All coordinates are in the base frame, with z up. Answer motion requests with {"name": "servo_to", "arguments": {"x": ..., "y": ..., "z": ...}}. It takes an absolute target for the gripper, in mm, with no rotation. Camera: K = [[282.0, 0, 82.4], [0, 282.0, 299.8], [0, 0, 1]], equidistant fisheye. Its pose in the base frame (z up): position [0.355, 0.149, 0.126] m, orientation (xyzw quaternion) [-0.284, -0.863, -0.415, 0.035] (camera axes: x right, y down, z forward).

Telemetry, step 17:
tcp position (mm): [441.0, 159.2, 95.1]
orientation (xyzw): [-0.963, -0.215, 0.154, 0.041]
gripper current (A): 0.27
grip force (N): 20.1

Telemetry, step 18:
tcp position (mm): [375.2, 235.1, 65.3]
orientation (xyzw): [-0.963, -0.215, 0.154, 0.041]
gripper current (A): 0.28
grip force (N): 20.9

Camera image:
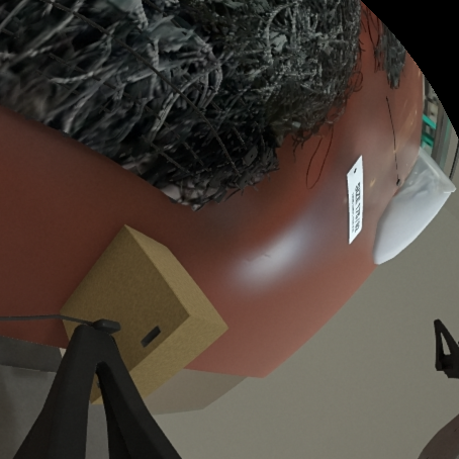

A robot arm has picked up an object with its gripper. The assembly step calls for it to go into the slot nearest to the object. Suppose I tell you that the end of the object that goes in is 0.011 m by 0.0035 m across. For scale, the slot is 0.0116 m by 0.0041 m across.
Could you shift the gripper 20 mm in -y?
{"name": "servo_to", "arguments": {"x": 375.2, "y": 215.1, "z": 65.3}}

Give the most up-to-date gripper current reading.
0.28 A

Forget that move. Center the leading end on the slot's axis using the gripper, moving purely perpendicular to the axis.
{"name": "servo_to", "arguments": {"x": 375.0, "y": 235.0, "z": 65.2}}
